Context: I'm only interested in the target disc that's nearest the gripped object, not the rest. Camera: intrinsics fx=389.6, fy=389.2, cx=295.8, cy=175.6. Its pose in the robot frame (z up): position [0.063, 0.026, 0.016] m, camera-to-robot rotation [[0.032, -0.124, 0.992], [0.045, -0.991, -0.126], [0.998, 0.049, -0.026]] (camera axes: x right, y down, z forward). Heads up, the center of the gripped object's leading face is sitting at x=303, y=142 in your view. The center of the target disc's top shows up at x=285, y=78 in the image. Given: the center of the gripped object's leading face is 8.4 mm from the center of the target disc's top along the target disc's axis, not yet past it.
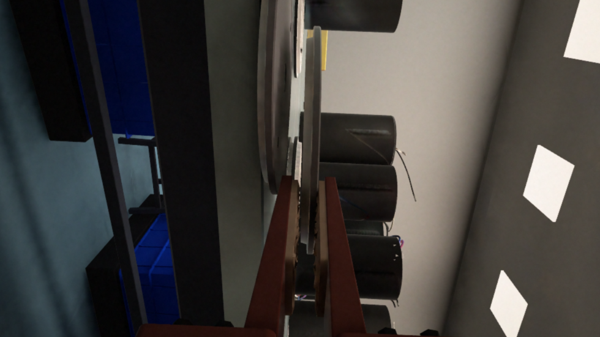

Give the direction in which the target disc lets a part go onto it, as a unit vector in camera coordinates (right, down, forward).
[-1.00, -0.05, 0.03]
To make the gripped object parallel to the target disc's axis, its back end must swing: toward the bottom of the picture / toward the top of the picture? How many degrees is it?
1 degree down
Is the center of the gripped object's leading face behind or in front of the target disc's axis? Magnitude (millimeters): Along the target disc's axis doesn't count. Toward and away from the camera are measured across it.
Hard to tell from this view: probably between 3.0 mm in front and 13.0 mm behind. I'd look again from closer, or from another side.
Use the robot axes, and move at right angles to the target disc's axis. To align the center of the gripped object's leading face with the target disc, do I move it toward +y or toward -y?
+y
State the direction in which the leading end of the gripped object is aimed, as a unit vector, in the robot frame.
[-0.01, -0.02, -1.00]
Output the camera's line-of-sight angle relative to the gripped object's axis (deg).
90
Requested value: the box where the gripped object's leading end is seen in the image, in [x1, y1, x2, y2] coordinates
[300, 37, 306, 243]
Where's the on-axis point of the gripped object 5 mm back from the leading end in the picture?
x=315, y=143
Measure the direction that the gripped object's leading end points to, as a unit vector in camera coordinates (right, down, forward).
[-1.00, -0.03, 0.02]
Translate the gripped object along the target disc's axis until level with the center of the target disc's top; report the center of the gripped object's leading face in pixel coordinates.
x=284, y=141
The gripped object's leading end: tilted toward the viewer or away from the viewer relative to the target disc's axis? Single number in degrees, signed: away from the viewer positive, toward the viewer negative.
0
